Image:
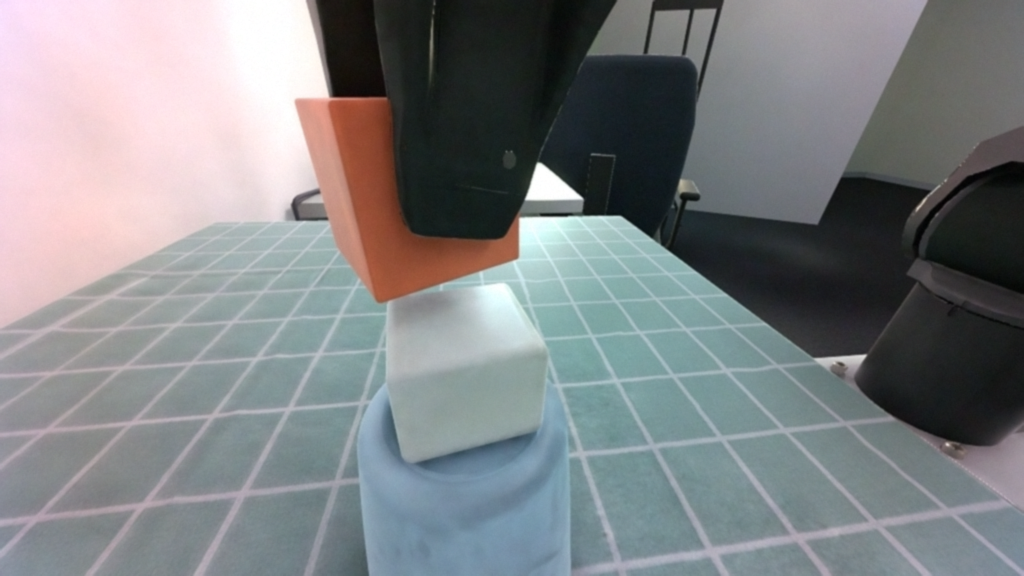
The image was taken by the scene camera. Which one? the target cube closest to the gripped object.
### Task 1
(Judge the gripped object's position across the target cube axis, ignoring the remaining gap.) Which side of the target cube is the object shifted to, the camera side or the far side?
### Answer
The far side, 15.0 mm.
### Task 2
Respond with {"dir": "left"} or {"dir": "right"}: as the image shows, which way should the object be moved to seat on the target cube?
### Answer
{"dir": "right"}
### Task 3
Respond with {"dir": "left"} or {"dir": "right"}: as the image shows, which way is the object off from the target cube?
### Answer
{"dir": "left"}
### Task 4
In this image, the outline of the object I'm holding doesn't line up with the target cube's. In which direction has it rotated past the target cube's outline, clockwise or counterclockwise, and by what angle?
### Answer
Counterclockwise, 19°.
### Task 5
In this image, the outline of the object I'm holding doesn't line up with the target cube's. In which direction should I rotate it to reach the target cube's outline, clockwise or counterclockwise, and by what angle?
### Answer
Clockwise, 19°.
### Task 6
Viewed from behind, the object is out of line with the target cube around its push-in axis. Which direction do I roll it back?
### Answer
Clockwise
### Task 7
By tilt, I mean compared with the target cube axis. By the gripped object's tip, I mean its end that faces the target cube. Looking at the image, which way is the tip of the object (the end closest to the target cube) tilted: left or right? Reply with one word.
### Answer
right
